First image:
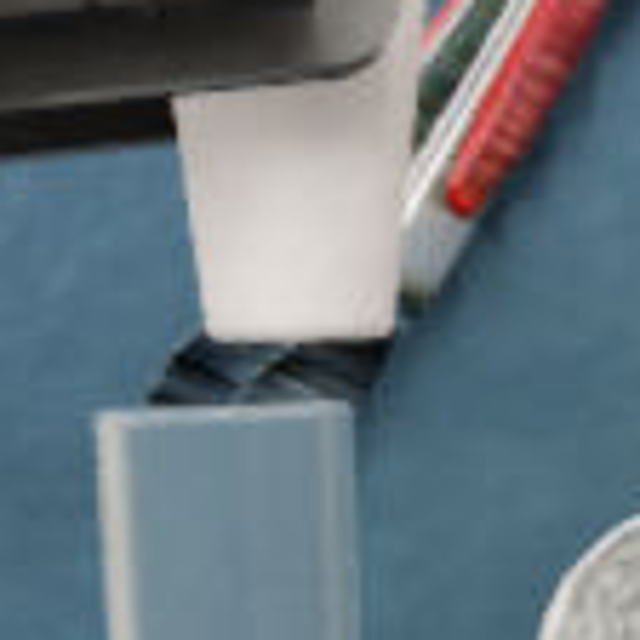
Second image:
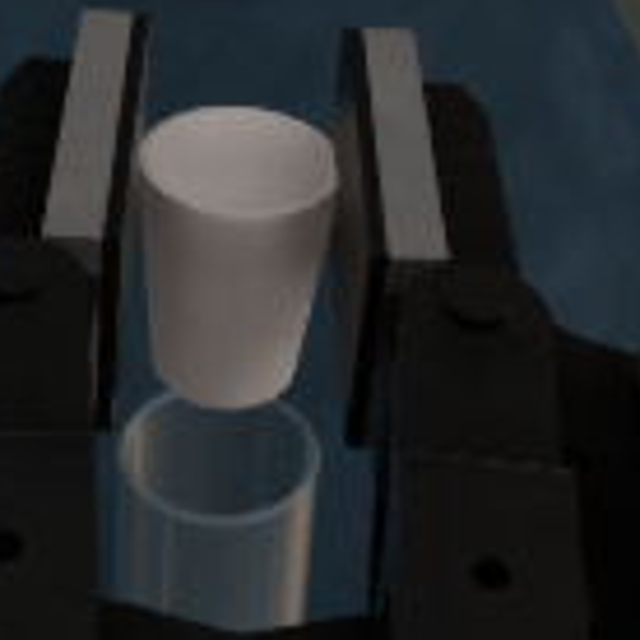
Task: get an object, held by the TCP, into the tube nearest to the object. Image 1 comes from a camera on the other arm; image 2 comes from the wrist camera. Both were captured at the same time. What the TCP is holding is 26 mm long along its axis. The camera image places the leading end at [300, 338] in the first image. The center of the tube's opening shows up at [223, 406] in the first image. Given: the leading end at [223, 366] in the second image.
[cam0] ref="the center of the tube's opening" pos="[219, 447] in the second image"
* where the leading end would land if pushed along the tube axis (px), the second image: [220, 404]
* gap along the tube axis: 0.52 cm
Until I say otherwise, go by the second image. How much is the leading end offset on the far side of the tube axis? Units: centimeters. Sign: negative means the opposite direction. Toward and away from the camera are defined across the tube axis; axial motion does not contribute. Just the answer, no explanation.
0.66
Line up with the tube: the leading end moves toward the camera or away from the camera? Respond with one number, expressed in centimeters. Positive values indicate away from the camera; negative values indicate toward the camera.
-0.66
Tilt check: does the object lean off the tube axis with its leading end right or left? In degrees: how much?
1 degree left
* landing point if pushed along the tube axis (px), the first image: [303, 403]
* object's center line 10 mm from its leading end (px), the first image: [297, 211]
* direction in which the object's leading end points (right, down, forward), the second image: [-0.07, 0.91, 0.41]
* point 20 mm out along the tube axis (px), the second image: [228, 291]
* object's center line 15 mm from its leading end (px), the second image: [233, 248]
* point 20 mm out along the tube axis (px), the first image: [210, 152]
